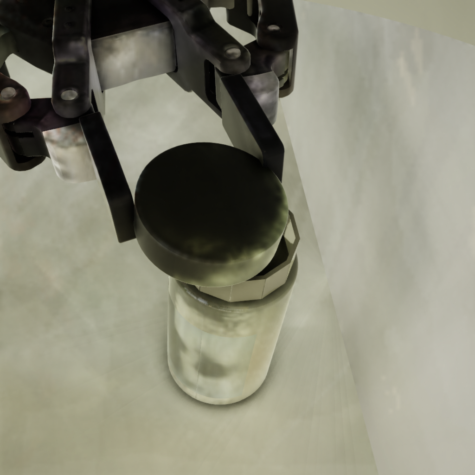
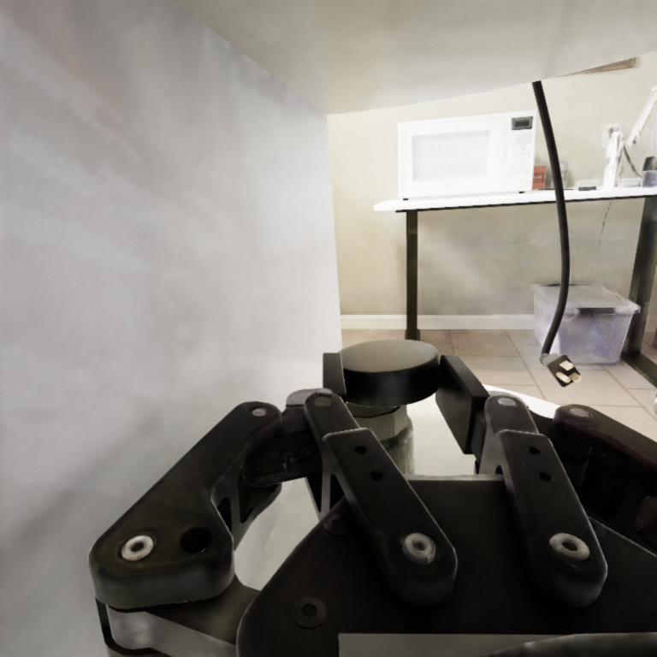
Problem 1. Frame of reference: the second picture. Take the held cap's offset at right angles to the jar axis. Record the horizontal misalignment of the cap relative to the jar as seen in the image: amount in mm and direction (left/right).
10.3 mm right
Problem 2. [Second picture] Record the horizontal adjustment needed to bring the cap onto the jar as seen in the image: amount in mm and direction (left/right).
10.3 mm left
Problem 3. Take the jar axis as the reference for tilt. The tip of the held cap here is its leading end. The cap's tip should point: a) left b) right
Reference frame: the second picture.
a
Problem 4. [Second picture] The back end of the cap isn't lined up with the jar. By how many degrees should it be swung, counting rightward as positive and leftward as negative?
+3°
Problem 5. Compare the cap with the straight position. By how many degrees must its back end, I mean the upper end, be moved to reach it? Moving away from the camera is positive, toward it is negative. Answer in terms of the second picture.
-4°
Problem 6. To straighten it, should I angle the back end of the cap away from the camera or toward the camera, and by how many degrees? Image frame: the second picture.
Toward the camera, 4 degrees
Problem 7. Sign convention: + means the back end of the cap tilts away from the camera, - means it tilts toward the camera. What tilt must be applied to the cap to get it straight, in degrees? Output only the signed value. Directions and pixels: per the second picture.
-4
